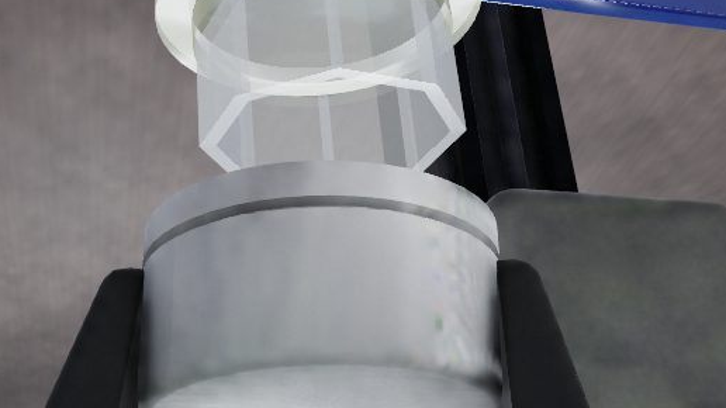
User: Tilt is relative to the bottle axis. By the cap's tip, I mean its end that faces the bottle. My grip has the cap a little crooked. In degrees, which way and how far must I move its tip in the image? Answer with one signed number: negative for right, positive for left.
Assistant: 4°
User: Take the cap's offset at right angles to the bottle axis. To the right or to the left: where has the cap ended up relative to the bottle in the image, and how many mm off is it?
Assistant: To the left, 1.8 mm
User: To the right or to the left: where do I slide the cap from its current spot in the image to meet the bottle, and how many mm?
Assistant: To the right, 1.8 mm
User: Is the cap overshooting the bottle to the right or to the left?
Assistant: left
